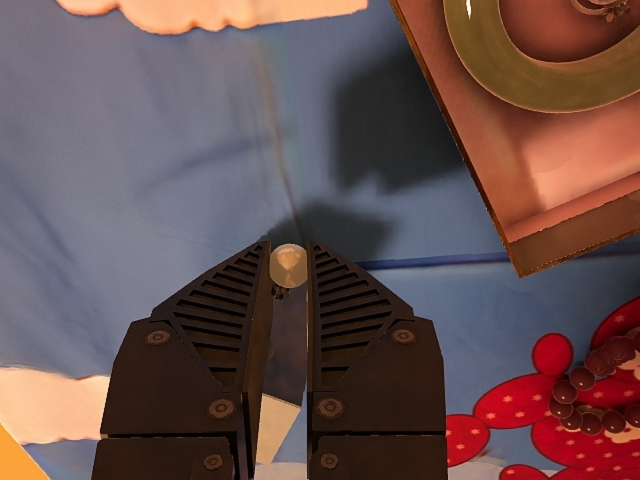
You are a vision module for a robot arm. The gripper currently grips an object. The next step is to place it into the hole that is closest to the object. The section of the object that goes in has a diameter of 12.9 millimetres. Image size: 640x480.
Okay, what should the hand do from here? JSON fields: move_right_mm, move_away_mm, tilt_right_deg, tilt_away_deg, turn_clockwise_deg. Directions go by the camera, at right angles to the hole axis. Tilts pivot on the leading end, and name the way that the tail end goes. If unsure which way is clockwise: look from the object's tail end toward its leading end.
{"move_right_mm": -0.3, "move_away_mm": -4.0, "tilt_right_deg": 1, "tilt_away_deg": 5, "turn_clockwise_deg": 0}
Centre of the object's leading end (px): (276, 298)
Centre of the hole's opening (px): (254, 346)
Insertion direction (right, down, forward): [-0.36, 0.77, 0.52]
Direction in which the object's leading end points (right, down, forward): [-0.33, 0.74, 0.59]
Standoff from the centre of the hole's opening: 1.9 cm
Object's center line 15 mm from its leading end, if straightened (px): (291, 263)
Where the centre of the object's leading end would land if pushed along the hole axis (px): (258, 338)
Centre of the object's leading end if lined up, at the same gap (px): (271, 305)
